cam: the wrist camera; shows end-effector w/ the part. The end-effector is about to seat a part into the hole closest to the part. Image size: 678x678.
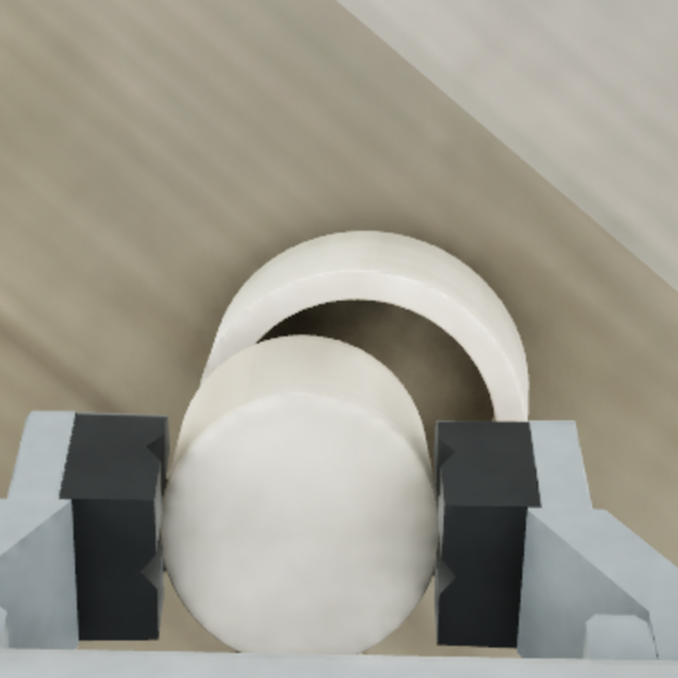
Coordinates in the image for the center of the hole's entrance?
x=359, y=428
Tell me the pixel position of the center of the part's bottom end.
x=302, y=455
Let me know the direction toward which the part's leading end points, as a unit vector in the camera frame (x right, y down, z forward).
[0.00, -0.11, 0.99]
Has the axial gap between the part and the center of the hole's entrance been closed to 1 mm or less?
no
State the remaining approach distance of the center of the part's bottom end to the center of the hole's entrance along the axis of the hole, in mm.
7.2 mm
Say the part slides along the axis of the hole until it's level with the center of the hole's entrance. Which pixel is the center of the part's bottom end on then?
x=308, y=429
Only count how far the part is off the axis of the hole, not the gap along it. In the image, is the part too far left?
Yes
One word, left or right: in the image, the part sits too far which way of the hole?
left
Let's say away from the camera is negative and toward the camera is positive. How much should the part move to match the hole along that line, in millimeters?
+1.6 mm
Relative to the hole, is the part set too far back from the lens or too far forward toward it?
Too far back from the lens, 1.6 mm.
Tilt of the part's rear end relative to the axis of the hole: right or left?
right
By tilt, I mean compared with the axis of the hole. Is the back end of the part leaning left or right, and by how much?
Right, 4°
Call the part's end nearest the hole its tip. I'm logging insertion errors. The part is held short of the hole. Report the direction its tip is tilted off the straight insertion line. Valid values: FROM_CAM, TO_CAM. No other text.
FROM_CAM
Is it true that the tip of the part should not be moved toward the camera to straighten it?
No
